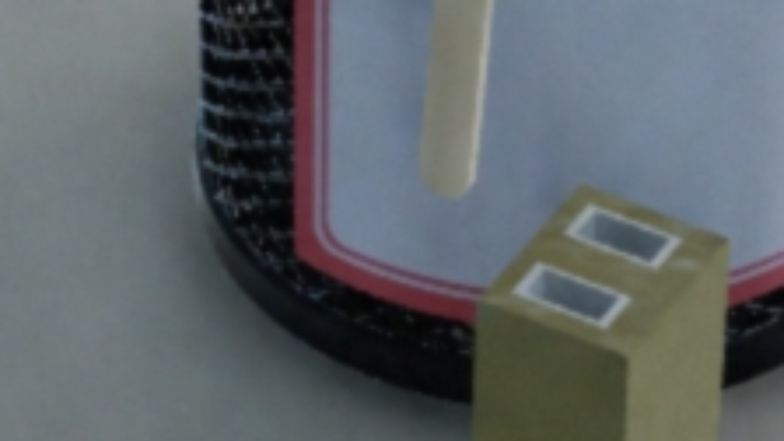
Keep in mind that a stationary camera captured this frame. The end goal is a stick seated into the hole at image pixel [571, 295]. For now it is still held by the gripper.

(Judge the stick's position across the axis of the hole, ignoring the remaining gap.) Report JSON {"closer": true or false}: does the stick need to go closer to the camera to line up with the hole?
{"closer": true}
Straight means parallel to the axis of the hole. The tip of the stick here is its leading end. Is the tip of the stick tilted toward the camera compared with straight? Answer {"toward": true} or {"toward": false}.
{"toward": true}
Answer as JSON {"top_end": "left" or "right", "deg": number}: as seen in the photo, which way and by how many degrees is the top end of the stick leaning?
{"top_end": "right", "deg": 4}
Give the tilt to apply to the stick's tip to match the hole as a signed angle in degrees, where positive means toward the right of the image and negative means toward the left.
+4°
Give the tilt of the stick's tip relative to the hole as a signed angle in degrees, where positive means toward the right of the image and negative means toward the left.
-4°
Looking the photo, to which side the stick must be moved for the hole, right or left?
Right
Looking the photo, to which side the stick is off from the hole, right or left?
Left
